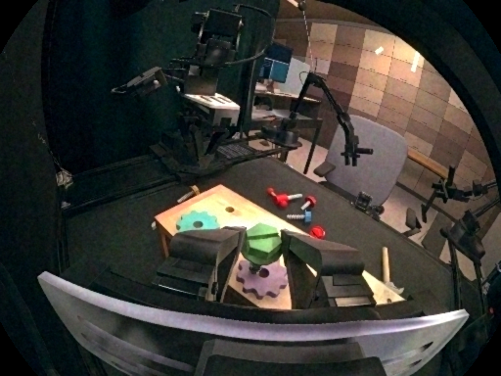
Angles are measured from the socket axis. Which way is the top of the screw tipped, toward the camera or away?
toward

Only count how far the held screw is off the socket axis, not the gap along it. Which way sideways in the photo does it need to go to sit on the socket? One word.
right

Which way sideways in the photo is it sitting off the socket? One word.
left
